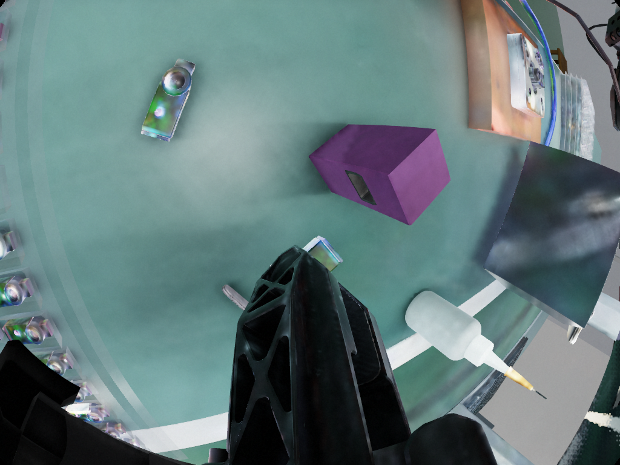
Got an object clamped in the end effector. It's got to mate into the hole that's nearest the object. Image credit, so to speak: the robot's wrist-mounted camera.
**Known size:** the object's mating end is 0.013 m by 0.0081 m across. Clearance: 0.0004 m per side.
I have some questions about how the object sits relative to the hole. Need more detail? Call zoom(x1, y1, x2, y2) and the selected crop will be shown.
zoom(280, 140, 440, 300)
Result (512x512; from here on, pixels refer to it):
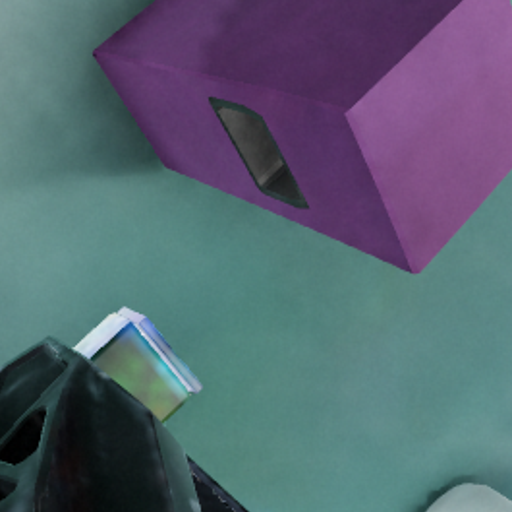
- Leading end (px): (163, 346)
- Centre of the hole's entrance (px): (259, 154)
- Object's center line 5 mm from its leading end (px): (133, 374)
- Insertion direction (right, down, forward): [0.73, -0.67, 0.13]
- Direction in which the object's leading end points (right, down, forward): [0.74, -0.66, 0.13]
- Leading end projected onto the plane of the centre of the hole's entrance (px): (299, 214)
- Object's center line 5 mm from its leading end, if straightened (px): (133, 374)

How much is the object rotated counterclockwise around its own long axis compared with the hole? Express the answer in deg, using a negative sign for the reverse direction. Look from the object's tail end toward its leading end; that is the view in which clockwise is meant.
17

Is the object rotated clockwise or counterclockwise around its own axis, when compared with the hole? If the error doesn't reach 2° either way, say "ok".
Counterclockwise

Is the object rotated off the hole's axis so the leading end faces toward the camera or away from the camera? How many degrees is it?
0°

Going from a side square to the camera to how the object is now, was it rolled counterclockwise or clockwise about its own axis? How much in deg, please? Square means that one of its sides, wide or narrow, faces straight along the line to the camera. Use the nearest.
Clockwise, 22°

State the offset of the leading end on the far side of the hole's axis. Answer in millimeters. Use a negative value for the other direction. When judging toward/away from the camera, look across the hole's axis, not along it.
4
